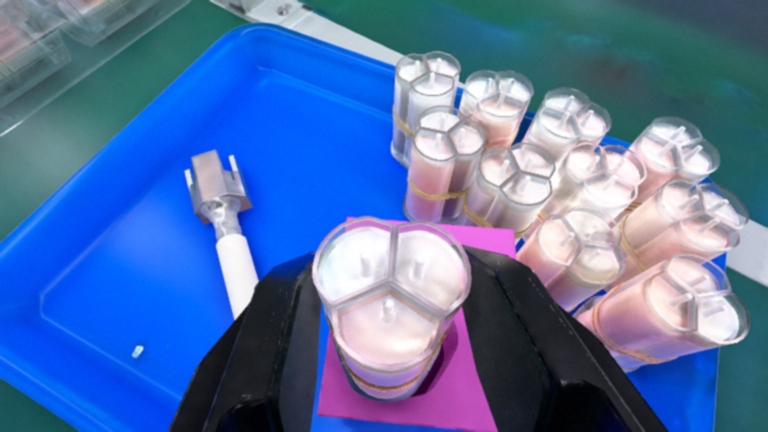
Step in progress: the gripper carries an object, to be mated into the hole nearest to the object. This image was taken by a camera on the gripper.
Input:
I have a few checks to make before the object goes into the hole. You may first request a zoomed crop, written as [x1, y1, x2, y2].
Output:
[250, 192, 490, 432]
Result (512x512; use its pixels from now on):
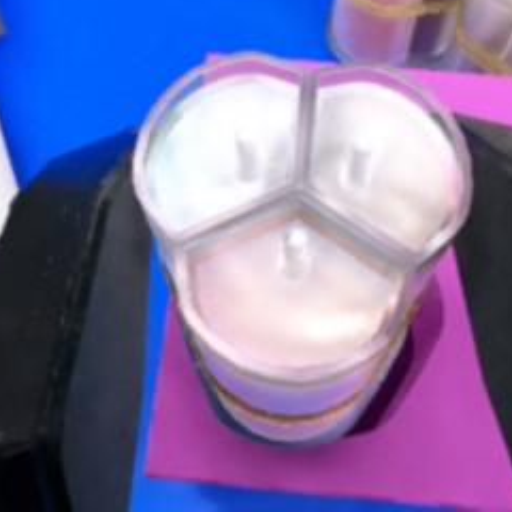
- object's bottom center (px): [291, 320]
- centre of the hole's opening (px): [329, 310]
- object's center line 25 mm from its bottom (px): [293, 283]
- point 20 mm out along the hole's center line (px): [335, 284]
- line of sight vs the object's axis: 11°
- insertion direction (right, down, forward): [0.00, 0.48, 0.88]
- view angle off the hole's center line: 11°
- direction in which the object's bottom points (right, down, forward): [-0.01, 0.50, 0.87]
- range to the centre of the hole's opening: 14.5 cm
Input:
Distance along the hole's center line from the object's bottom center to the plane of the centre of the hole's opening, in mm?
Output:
Can't tell exactly when looking along the axis: about 0 to 11 mm. A look from the side would help.
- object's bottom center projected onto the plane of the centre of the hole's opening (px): [291, 322]
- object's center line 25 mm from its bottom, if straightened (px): [291, 287]
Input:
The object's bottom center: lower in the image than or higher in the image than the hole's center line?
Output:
lower
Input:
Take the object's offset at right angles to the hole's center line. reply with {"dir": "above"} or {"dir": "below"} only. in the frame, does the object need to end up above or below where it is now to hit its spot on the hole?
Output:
{"dir": "above"}
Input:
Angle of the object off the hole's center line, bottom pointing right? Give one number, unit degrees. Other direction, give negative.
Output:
-1
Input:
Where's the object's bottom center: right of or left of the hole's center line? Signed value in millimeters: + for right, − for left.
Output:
-6.5
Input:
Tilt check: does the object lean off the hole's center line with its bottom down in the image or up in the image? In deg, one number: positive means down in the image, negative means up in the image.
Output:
1
